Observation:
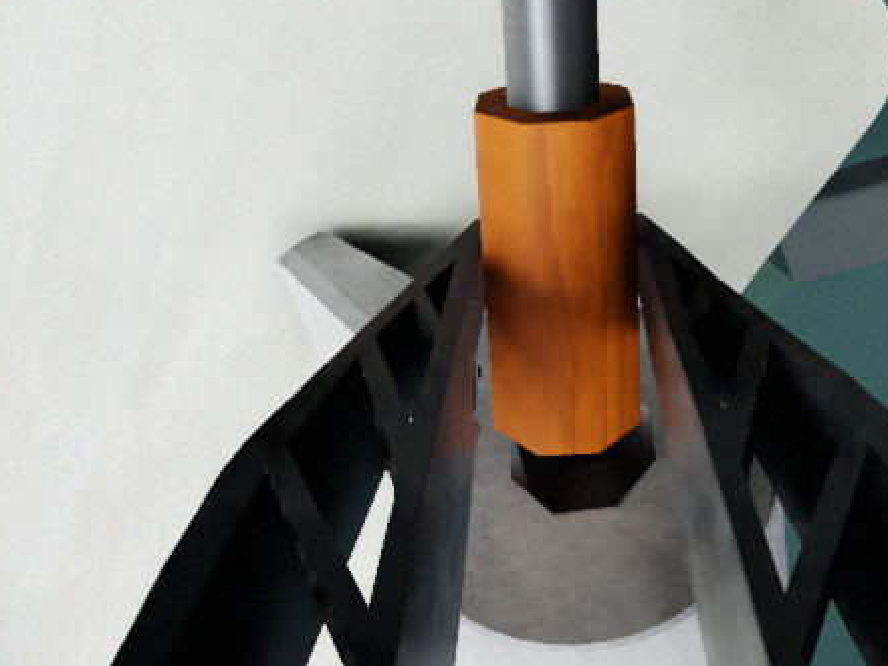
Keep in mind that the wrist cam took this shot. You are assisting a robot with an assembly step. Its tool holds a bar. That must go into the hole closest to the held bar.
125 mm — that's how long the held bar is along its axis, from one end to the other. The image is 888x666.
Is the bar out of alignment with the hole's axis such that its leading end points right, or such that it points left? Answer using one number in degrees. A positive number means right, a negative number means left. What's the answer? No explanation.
-10
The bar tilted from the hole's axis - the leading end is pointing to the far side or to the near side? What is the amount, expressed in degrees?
near side, 14 deg
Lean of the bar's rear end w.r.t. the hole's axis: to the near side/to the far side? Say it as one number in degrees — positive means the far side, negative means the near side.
14
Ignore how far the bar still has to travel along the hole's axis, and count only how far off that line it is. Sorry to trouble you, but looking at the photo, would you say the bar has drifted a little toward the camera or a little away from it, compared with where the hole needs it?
toward
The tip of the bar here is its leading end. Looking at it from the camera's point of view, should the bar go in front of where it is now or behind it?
behind
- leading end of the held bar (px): x=567, y=408
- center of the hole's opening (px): x=581, y=442
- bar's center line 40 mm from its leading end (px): x=553, y=87
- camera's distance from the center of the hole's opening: 12.8 cm
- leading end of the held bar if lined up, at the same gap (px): x=562, y=365
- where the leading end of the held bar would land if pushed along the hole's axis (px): x=586, y=486
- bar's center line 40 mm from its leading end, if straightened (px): x=500, y=135
